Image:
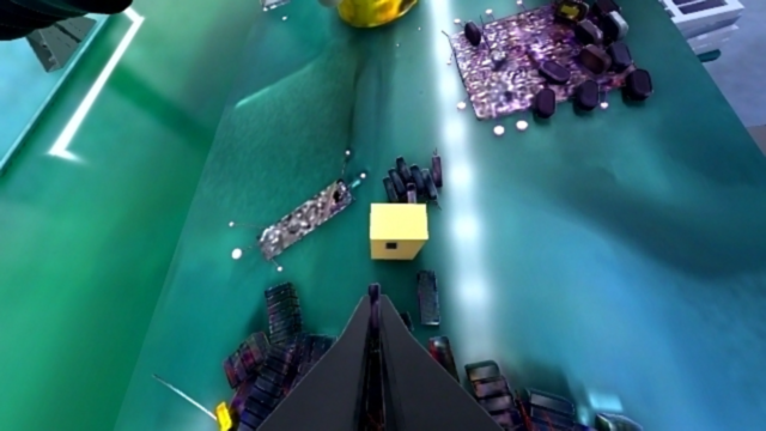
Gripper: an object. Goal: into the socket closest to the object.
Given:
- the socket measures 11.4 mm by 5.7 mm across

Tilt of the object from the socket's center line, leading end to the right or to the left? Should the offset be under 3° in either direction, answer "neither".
neither
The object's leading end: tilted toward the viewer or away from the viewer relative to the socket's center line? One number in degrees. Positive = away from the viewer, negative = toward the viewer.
-0.3
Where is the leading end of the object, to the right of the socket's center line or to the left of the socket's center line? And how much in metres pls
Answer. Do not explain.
0.008 m left
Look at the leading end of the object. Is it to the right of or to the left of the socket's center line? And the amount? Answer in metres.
0.008 m left
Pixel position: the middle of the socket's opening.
[391, 245]
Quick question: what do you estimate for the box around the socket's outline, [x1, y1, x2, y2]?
[385, 242, 398, 248]
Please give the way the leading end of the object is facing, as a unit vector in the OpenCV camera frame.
[-0.02, -0.93, 0.37]
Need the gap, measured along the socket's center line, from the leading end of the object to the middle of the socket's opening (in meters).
0.018
